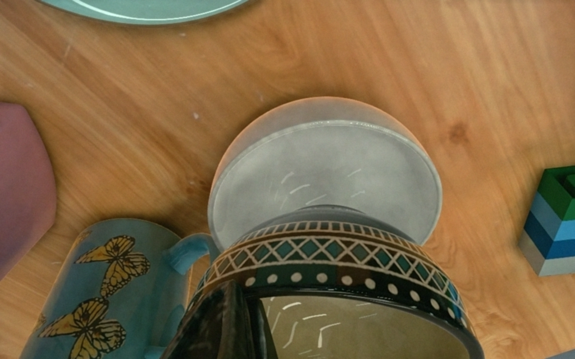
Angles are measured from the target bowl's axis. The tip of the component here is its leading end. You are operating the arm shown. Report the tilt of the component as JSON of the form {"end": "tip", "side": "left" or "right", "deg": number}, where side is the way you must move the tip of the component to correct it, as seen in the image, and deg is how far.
{"end": "tip", "side": "left", "deg": 10}
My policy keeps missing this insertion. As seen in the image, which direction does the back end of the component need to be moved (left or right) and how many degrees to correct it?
Right, 10 degrees
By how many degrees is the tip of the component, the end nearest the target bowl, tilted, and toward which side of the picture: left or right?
10° to the right
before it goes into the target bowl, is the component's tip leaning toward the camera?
yes
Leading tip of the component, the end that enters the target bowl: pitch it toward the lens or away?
Away
